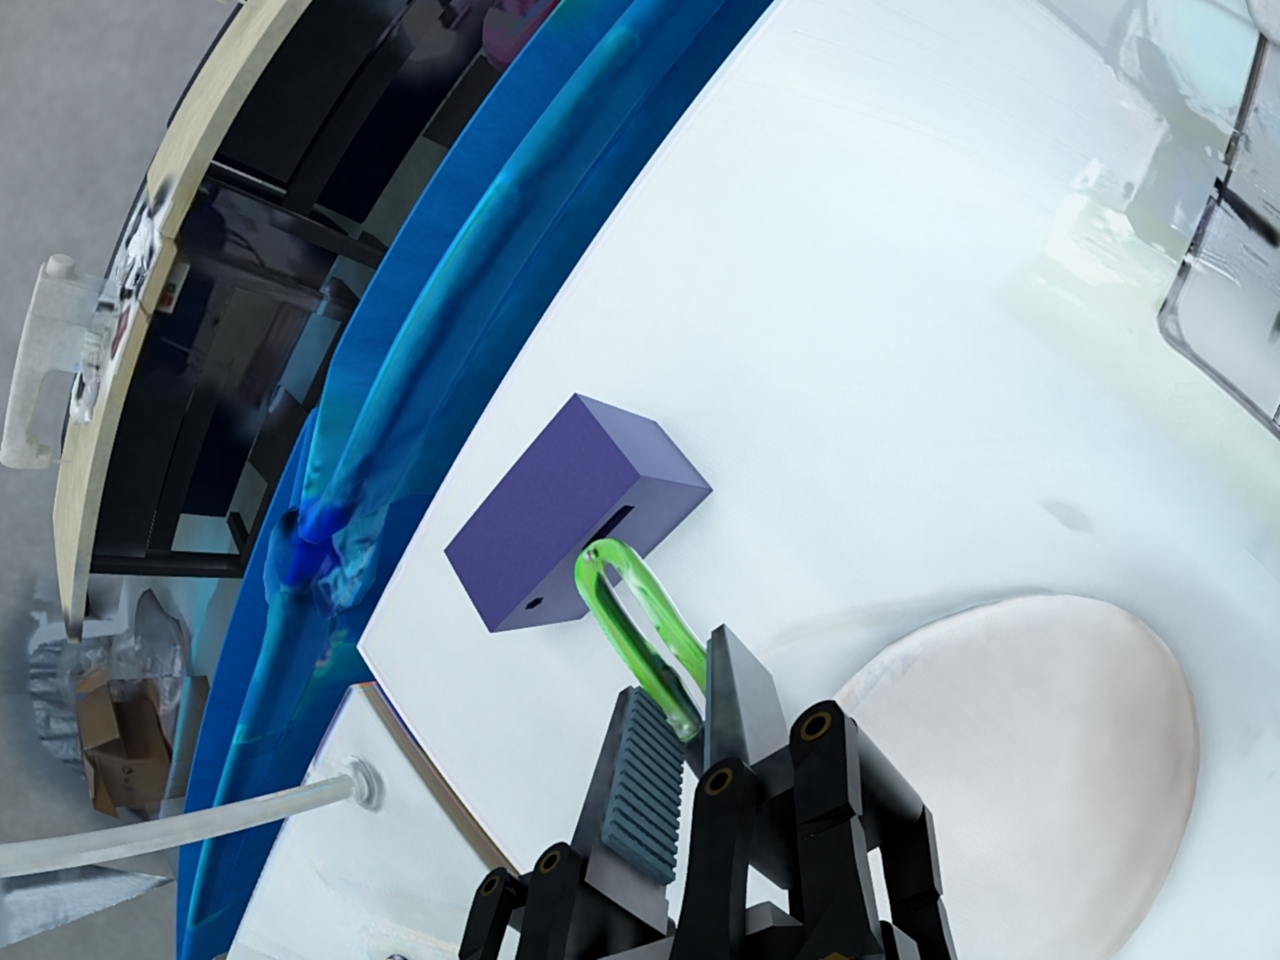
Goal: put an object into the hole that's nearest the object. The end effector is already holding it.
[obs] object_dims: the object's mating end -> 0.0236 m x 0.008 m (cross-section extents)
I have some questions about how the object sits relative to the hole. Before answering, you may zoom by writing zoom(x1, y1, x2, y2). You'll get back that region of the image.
zoom(500, 460, 800, 760)
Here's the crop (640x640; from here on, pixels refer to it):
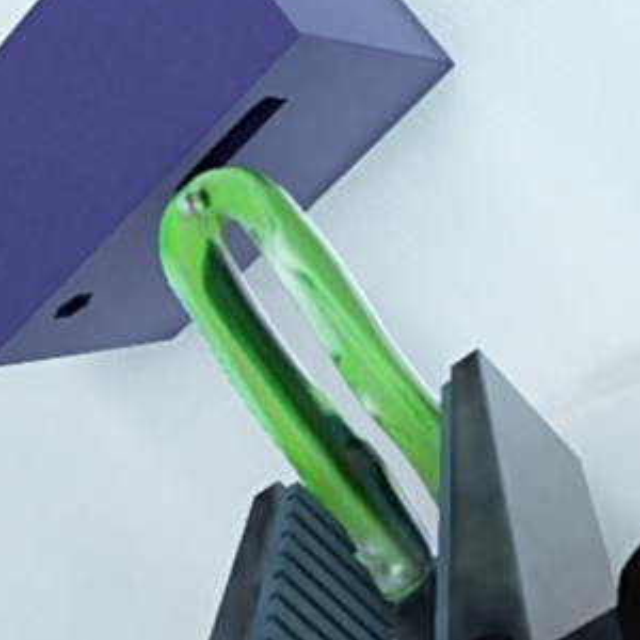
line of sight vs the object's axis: 65.6°
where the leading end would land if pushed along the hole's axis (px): [173, 156]
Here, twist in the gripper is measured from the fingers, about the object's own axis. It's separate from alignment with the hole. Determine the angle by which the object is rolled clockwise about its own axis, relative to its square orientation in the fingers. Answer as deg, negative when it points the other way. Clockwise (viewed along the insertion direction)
8.0
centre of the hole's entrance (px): [228, 146]
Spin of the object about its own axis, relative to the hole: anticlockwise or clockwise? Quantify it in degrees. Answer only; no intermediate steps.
clockwise, 14.0°
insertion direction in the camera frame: [-0.56, -0.72, 0.40]
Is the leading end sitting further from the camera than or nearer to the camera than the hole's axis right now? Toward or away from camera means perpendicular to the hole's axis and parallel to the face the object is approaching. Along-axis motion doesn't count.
nearer
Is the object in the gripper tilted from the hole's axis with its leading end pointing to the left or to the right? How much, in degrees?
right, 1.3°
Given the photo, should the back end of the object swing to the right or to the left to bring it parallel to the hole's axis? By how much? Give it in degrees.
right, 1.3°
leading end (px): [195, 187]
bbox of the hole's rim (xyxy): [176, 96, 284, 194]
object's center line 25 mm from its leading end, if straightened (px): [286, 316]
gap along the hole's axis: 6.3 mm
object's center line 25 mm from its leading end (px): [281, 316]
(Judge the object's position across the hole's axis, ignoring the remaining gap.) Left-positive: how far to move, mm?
-8.1 mm
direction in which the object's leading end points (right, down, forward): [-0.54, -0.71, 0.45]
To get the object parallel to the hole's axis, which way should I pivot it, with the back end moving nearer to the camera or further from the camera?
further
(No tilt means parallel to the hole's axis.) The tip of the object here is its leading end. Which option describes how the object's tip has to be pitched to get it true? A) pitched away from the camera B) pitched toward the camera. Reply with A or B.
B
